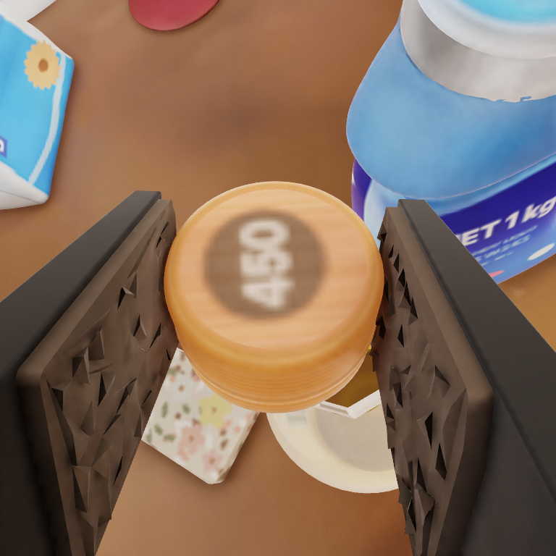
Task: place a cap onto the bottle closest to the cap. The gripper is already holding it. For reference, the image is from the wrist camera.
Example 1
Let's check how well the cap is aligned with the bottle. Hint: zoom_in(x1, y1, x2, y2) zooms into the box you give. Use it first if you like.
zoom_in(140, 170, 450, 480)
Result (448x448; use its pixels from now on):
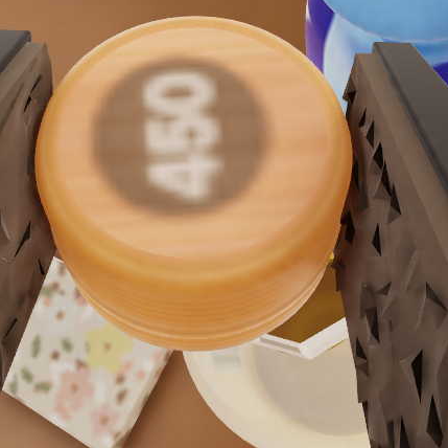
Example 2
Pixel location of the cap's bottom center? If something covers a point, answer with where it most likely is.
(197, 216)
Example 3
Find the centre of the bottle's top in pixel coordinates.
(289, 268)
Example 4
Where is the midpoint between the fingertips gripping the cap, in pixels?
(197, 150)
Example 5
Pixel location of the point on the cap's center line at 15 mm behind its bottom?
(193, 152)
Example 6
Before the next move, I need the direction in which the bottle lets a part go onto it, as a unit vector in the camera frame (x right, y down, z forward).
[0.22, 0.31, 0.92]
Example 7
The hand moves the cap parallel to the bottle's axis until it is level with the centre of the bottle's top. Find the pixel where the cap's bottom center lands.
(249, 272)
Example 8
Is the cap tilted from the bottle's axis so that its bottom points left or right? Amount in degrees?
left, 11°
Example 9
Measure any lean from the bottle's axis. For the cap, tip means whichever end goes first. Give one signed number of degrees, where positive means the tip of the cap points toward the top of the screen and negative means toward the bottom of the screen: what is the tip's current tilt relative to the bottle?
-11
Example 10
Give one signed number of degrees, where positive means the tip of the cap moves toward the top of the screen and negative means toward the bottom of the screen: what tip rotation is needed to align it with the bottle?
11
